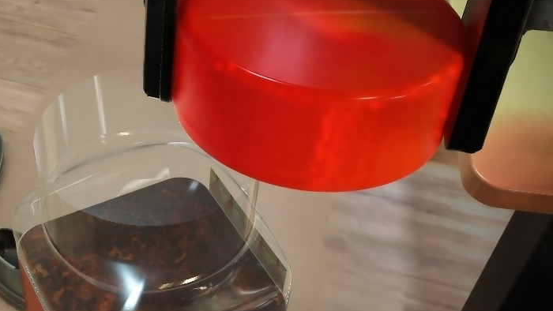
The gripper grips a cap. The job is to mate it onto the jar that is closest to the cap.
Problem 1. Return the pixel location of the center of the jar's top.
(149, 138)
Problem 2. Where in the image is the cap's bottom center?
(306, 105)
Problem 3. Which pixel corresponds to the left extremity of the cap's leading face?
(173, 90)
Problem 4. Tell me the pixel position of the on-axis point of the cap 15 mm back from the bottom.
(318, 44)
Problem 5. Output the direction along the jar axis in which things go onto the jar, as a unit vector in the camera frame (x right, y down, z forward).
[-0.02, 0.68, 0.74]
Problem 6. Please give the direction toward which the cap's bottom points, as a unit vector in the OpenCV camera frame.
[-0.03, 0.74, 0.67]
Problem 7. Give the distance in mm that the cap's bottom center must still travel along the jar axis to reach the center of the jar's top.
11.5 mm
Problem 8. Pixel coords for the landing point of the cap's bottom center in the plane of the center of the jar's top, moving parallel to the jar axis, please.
(298, 144)
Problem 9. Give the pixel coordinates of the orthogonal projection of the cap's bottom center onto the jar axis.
(150, 99)
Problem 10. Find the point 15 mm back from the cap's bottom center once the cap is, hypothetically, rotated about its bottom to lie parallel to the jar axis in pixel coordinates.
(318, 48)
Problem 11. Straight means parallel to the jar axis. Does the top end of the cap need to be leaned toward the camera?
Yes
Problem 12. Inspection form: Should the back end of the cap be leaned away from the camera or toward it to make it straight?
The back end should be leaned 5° toward the camera.
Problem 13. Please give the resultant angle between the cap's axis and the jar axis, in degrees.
5
